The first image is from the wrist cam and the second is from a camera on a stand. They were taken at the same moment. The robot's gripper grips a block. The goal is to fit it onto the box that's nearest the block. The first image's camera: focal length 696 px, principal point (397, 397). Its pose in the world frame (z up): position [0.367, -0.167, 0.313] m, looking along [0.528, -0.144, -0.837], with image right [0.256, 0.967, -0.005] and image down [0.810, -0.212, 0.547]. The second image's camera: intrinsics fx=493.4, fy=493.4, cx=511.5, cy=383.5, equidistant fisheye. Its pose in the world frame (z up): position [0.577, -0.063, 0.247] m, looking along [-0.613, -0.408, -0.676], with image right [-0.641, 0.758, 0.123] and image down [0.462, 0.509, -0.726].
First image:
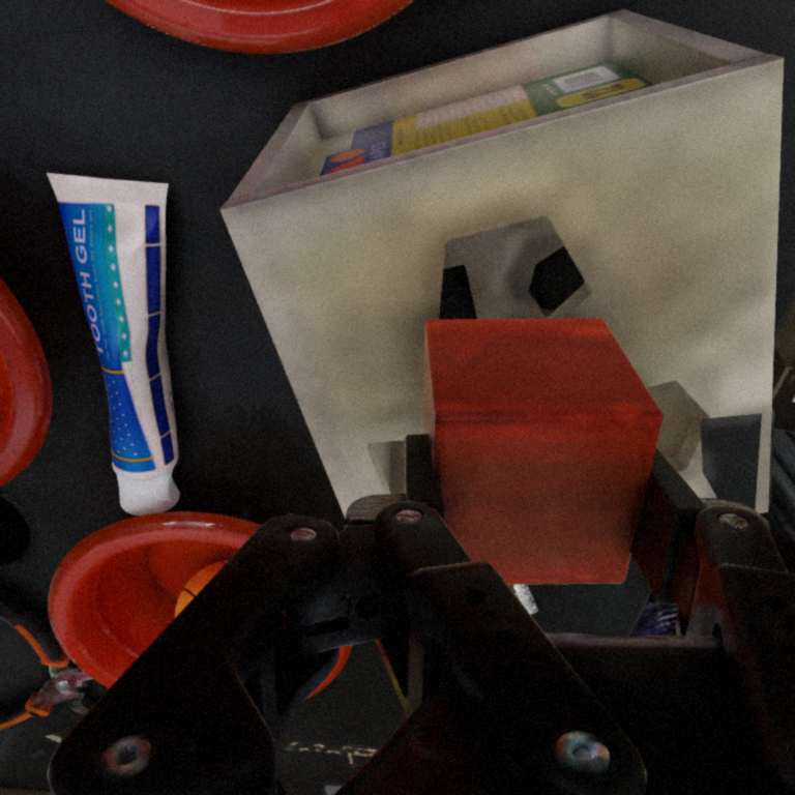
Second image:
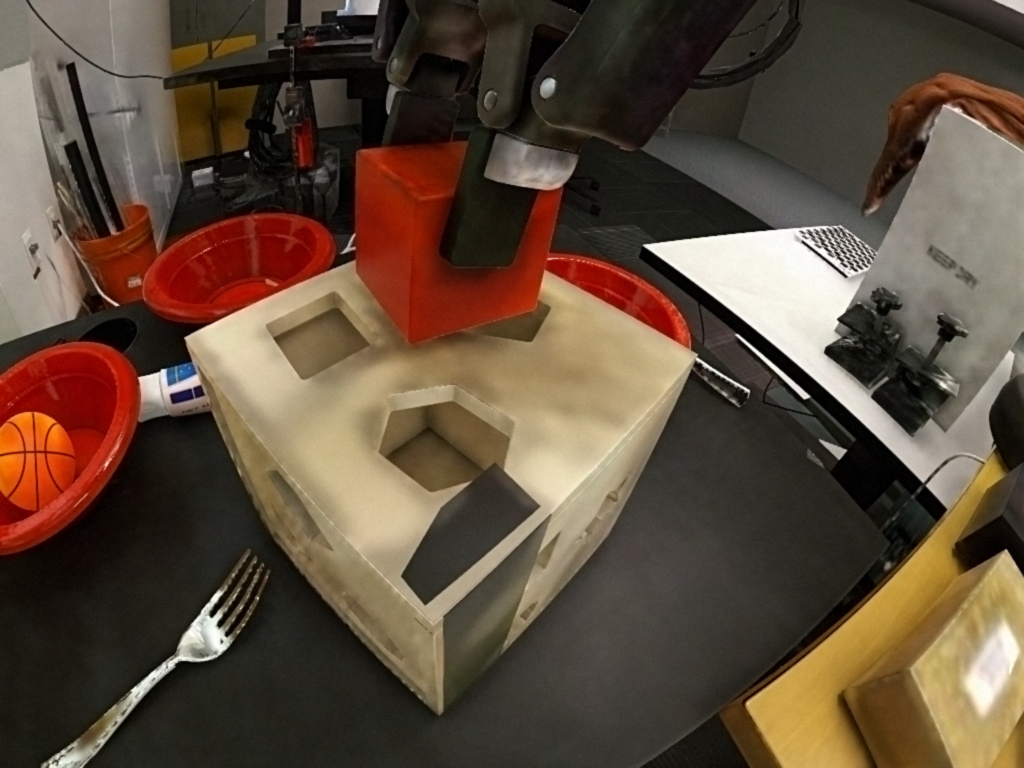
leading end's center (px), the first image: (507, 397)
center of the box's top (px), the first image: (531, 382)
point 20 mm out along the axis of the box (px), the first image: (542, 421)
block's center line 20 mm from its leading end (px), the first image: (519, 439)
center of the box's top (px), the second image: (443, 341)
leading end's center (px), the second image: (442, 290)
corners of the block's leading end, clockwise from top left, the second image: (354, 273), (467, 250), (536, 310), (409, 347)
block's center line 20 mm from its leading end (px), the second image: (448, 239)
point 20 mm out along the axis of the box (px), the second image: (445, 293)
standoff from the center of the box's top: 14.5 mm
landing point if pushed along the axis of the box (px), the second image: (441, 324)
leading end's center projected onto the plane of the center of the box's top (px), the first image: (501, 369)
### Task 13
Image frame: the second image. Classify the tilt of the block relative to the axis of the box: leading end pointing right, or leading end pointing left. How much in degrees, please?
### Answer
2° left
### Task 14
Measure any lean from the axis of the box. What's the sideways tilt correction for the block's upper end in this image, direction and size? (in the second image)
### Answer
Left, 2°
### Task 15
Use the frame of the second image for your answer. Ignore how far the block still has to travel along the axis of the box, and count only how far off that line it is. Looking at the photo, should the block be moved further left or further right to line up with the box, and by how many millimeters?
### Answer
Further right, 0.9 mm
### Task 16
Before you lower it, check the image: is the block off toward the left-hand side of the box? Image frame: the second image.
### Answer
Yes
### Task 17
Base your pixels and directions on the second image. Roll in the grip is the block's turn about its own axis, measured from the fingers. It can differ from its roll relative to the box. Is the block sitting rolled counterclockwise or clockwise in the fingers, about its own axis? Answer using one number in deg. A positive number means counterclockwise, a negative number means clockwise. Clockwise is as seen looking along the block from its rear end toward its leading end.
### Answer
2
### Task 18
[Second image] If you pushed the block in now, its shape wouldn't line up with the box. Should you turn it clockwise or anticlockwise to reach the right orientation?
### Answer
Turn it anticlockwise.
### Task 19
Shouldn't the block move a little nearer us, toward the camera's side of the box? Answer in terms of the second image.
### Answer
Yes
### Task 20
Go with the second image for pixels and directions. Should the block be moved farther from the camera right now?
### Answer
No
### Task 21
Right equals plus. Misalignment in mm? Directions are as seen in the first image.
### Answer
-7.4 mm
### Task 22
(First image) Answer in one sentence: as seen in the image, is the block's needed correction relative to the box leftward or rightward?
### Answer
Its needed correction is rightward.
